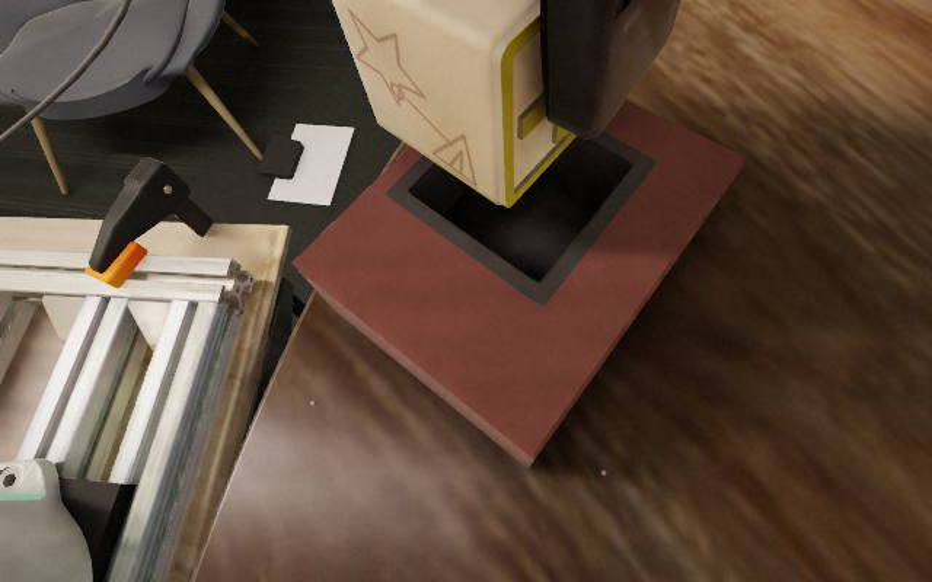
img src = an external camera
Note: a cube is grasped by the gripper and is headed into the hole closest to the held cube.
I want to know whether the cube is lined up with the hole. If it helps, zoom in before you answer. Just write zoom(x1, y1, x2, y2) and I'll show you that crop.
zoom(310, 0, 730, 420)
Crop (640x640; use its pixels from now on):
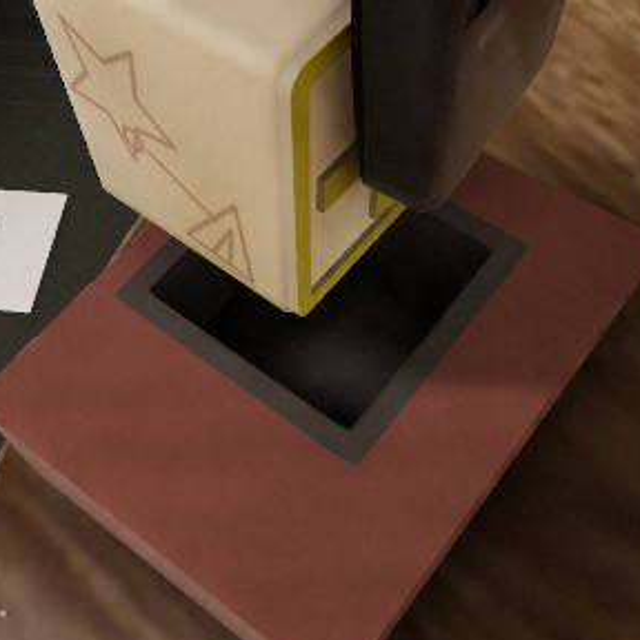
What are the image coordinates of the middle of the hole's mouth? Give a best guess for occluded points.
(319,270)
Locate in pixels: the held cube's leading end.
(275,172)
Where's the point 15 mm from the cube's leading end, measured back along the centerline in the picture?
(270,56)
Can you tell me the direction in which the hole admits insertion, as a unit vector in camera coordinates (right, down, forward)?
[0.08, 0.40, 0.91]
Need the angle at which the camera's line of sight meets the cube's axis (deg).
45°
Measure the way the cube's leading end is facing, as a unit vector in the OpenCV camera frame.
[0.08, 0.42, 0.91]
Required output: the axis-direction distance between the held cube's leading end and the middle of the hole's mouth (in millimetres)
10 mm
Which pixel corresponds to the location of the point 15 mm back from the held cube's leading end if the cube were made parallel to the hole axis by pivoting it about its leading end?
(270,58)
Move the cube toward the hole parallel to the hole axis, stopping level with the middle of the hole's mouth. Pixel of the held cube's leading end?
(278,229)
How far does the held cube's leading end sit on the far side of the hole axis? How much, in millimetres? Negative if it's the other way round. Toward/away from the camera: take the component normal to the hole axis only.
7
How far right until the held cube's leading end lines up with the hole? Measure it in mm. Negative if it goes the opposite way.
5
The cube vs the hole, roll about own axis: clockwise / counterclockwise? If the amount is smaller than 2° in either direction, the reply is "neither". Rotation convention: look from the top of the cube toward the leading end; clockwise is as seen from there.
neither
